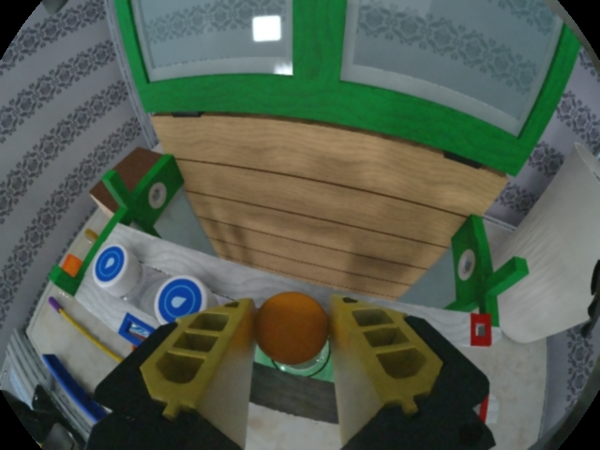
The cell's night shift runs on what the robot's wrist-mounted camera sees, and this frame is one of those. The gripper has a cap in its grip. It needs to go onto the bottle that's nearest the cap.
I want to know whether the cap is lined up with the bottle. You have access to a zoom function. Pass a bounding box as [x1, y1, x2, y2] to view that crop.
[230, 280, 380, 430]
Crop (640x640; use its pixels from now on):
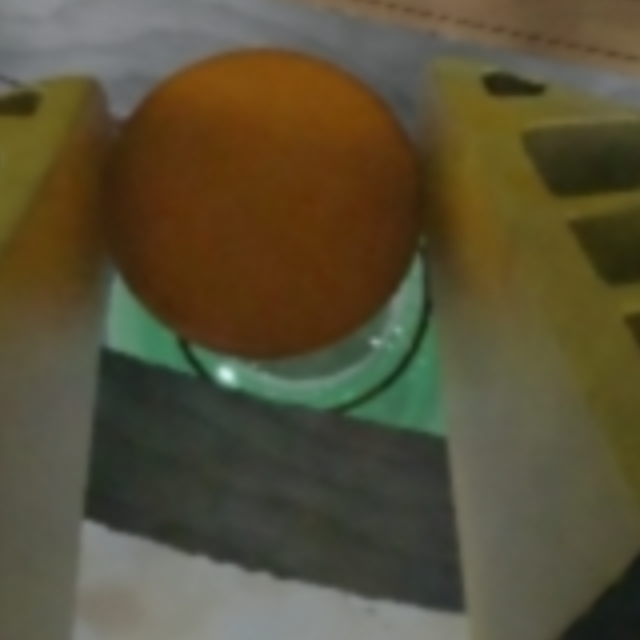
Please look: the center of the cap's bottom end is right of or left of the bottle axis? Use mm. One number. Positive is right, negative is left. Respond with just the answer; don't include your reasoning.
-3.6
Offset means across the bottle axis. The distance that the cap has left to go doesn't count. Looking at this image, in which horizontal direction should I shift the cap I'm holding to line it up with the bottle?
To the right.
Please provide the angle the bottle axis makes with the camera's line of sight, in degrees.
7°
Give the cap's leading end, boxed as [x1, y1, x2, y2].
[115, 76, 412, 361]
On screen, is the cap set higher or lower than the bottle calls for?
higher
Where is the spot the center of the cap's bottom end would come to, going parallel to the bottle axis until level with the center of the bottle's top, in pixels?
(264, 221)
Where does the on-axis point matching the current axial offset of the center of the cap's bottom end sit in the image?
(300, 274)
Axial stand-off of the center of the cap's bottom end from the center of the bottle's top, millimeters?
Hard to tell from nearly end-on: about 0 to 9 mm. A side view would help.
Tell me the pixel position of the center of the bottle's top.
(300, 278)
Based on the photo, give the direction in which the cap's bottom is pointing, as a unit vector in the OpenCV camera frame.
[-0.02, 0.55, 0.84]
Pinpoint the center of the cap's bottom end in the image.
(264, 216)
